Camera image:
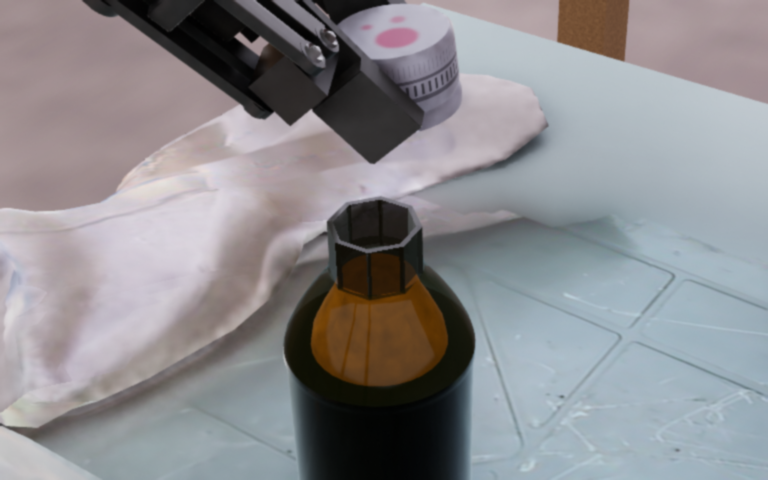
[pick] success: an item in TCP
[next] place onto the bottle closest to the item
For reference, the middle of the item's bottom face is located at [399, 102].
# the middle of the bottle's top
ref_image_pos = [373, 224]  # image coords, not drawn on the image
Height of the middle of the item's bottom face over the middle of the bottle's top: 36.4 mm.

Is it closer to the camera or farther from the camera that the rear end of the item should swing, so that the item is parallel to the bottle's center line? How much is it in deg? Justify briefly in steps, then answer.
Bottom at [399, 102]
10 mm back along its center line: [394, 64]
If it were straight, that would be at [398, 64]
The difference has a component of 0.8 px farther from the camera
At about 2.23 px/mm, that's 0.8 / 2.23 = 0.4 mm
Its rear end leans asin(0.4 / 10) = 2° that way, so its bottom points closer to the camera
=> closer, 2°
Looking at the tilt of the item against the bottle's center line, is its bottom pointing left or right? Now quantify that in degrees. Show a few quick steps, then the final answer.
Bottom at [399, 102]
10 mm back along its center line: [394, 64]
If it were straight, that would be at [398, 64]
The difference has a component of 4.1 px left
At about 4.44 px/mm, that's 4.1 / 4.44 = 0.9 mm
Its rear end leans asin(0.9 / 10) = 5° that way, so its bottom points right
=> right, 5°
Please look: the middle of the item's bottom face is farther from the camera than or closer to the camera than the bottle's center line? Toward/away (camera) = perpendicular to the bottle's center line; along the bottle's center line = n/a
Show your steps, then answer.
Bottom at [399, 102], bottle at [373, 224]
Gap along the axis ≈ 36.4 mm
Pushed straight on, it lands at [402, 230]
Its miss has a component of 7.1 px closer to the camera
Scale that way ≈ 2.42 px/mm
Offset = 7.1 / 2.42 = 2.9 mm
=> closer
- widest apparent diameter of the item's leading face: 127 px
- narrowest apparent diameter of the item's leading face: 62 px
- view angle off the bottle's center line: 54°
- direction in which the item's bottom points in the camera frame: [0.12, 0.81, 0.57]
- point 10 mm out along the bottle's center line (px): [372, 190]
